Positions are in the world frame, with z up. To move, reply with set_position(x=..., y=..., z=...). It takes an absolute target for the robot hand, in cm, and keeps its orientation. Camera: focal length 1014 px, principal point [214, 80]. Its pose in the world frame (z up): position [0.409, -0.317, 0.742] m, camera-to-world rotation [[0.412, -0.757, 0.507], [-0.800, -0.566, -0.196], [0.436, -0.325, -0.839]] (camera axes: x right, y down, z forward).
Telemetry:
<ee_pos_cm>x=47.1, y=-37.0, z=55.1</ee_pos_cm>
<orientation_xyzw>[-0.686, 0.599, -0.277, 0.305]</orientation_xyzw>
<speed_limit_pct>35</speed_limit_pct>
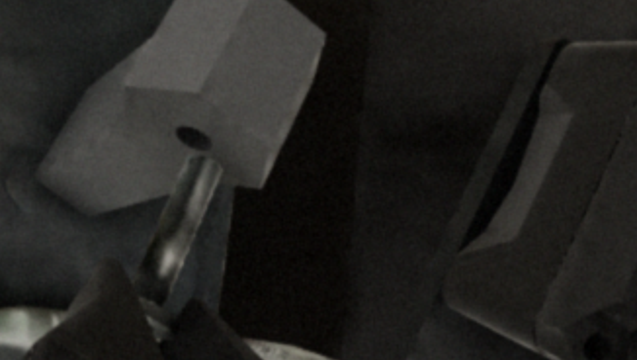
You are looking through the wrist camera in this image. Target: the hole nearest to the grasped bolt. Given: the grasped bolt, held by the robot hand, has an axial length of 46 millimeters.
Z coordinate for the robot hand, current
55.1 cm

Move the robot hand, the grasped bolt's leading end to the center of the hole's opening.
set_position(x=47.5, y=-36.6, z=54.9)
